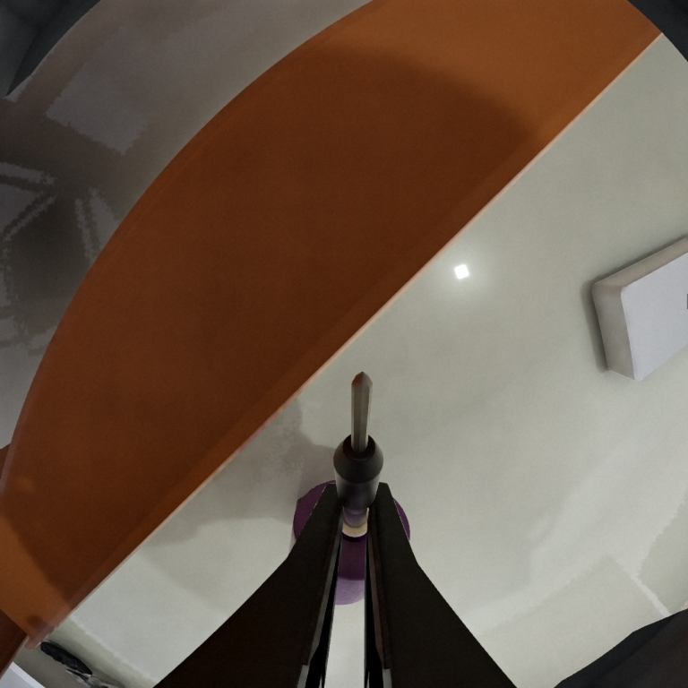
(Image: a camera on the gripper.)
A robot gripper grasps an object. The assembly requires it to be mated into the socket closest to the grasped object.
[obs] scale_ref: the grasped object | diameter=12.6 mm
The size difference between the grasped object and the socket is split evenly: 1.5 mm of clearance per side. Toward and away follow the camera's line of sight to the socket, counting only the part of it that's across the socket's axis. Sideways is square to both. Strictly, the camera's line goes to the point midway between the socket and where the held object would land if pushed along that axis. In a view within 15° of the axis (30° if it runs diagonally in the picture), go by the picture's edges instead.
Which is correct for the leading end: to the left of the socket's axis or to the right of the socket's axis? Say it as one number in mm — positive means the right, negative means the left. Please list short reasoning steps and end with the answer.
Leading end at [354, 522], socket at [353, 525]
Gap along the axis ≈ 3.0 mm
Pushed straight in, it lands at [353, 525]
Its miss has a component of 0.2 px to the left
Scale that way ≈ 2.45 px/mm
Offset = 0.2 / 2.45 = 0.1 mm
Final answer: -0.1
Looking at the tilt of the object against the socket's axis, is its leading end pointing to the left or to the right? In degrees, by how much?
3° right
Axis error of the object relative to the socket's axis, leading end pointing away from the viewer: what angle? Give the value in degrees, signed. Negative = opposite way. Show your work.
Leading end at [354, 522]
50 mm back along its center line: [356, 496]
If it were straight, that would be at [389, 443]
The difference has a component of 52.8 px toward the viewer
At about 2.72 px/mm, that's 52.8 / 2.72 = 19.4 mm
Its back end leans asin(19.4 / 50) = 23° that way, so its leading end points away from the viewer
Final answer: 23
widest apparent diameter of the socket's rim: 39 px
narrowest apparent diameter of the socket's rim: 32 px
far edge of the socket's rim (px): [360, 510]
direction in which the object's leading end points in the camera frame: [0.02, 0.61, 0.79]
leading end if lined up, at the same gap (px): [355, 522]
